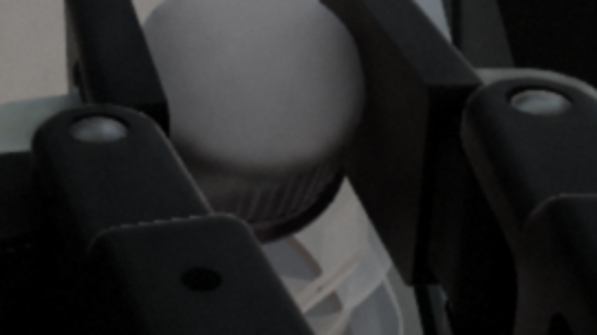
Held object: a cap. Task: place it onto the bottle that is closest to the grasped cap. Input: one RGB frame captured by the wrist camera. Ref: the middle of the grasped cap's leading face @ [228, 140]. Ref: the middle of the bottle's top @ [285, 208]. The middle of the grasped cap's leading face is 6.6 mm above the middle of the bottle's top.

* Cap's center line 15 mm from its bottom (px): [247, 74]
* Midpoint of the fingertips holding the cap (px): [217, 38]
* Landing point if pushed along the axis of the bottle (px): [214, 163]
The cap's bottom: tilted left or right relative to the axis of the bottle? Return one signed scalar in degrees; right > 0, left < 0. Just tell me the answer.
7
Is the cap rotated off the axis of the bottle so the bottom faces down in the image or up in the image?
Down
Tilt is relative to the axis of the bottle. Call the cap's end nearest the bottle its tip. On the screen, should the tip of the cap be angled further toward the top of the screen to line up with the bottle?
Yes
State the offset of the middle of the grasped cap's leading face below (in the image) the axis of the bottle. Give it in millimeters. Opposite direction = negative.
-6
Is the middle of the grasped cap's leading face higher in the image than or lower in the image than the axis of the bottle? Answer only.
Higher
